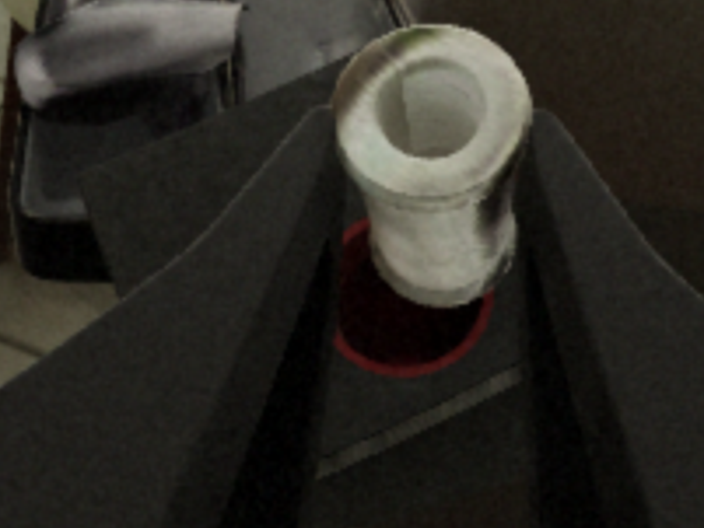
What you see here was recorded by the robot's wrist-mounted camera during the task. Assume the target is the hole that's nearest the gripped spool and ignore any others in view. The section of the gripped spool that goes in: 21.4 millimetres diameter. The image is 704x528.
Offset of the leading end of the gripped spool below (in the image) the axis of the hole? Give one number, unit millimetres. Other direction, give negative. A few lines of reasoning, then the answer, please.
Leading end at (443, 240), hole at (403, 291)
Gap along the axis ≈ 24.1 mm
Pushed straight in, it lands at (448, 275)
Its miss has a component of 15.2 px up in the image
Scale that way ≈ 5.46 px/mm
Offset = 15.2 / 5.46 = 2.8 mm
Answer: -2.8
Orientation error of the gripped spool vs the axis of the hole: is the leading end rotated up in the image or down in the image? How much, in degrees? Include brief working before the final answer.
Leading end at (443, 240)
30 mm back along its center line: (433, 173)
If it were straight, that would be at (434, 177)
The difference has a component of 3.4 px up in the image
At about 7.55 px/mm, that's 3.4 / 7.55 = 0.5 mm
Its tail end leans asin(0.5 / 30) = 1° that way, so its leading end points down in the image
Answer: 1° down
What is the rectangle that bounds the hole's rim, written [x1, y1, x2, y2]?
[324, 218, 483, 366]
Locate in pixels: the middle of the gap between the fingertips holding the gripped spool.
(432, 148)
